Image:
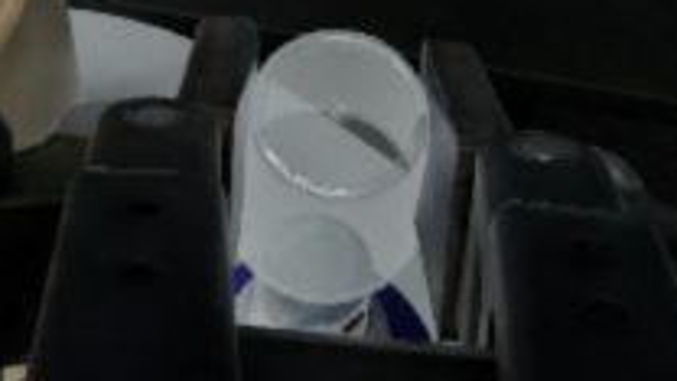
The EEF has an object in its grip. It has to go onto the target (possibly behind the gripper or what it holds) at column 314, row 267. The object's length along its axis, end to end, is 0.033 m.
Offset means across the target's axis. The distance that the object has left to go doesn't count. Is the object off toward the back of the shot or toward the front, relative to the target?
Toward the back

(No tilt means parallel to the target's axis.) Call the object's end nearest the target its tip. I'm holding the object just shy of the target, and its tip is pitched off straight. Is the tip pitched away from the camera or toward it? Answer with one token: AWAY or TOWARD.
AWAY

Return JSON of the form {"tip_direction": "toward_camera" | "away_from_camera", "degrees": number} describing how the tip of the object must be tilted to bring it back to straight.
{"tip_direction": "toward_camera", "degrees": 7}

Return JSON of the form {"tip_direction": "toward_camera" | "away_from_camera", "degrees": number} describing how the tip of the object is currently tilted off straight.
{"tip_direction": "away_from_camera", "degrees": 7}
